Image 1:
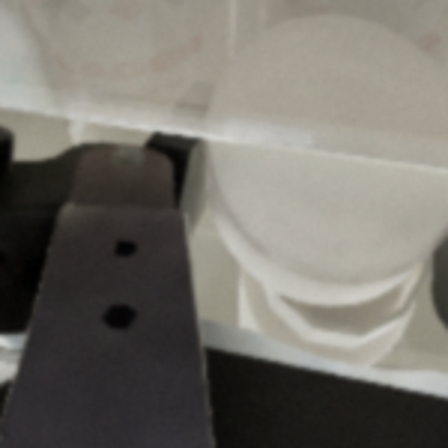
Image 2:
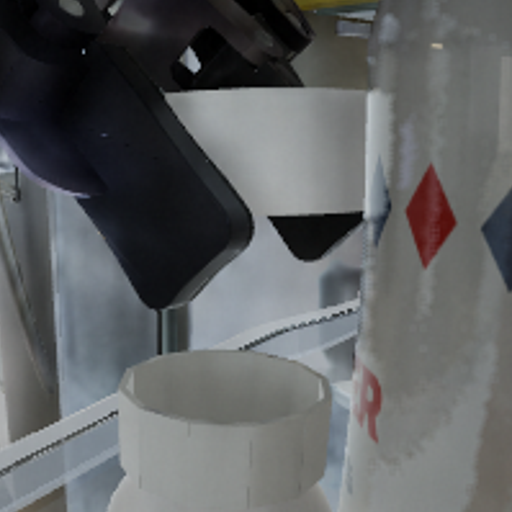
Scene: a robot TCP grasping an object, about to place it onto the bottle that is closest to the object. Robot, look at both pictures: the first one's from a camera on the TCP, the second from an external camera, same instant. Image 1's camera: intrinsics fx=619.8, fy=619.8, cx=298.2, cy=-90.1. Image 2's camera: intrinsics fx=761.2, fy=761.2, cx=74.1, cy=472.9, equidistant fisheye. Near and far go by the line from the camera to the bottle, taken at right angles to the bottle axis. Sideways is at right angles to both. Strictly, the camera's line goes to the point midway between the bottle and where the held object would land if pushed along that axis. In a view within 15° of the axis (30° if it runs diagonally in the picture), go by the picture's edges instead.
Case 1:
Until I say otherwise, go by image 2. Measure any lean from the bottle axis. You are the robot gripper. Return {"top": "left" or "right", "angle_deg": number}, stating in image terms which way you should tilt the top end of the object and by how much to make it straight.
{"top": "right", "angle_deg": 3.0}
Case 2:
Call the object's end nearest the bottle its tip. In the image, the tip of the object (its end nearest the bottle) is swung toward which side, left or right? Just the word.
right
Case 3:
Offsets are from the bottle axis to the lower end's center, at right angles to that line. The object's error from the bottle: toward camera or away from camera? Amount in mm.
Away from camera, 6.5 mm.
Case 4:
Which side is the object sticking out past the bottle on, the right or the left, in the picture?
right
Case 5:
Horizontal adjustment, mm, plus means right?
-5.5 mm
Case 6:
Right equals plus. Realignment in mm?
-5.5 mm
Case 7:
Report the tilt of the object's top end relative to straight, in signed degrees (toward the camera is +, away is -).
-1.9°
